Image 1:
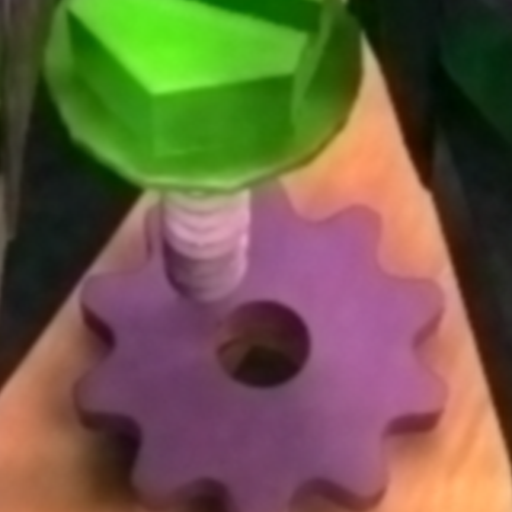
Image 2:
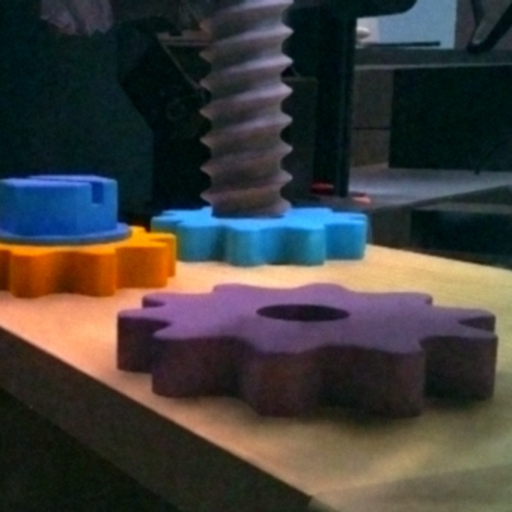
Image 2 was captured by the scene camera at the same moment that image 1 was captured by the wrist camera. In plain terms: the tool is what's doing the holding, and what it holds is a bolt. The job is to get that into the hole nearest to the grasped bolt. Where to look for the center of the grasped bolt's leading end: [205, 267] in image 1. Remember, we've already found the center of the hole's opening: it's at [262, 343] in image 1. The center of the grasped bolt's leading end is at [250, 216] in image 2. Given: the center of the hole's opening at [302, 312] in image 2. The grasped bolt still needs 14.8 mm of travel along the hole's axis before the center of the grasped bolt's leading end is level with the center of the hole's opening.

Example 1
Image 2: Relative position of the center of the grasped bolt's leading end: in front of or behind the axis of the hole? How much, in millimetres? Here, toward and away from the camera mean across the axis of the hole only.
In front, 5 mm
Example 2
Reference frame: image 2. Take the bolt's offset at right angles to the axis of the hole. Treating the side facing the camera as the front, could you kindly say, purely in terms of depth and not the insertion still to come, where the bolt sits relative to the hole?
In front of it
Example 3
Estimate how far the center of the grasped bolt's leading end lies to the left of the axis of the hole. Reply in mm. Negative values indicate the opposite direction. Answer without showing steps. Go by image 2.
8
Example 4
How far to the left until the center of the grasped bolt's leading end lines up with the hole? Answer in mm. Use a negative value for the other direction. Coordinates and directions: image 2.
-8
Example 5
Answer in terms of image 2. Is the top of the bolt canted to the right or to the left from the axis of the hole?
Left
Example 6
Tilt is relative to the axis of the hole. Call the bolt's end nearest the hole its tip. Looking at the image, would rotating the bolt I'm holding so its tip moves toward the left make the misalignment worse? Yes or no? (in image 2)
No
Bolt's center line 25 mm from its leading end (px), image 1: [204, 170]
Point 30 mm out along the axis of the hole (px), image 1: [270, 250]
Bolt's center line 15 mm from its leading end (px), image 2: [250, 110]
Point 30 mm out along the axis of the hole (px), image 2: [311, 107]
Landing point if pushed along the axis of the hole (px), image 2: [247, 317]
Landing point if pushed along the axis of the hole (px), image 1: [205, 311]
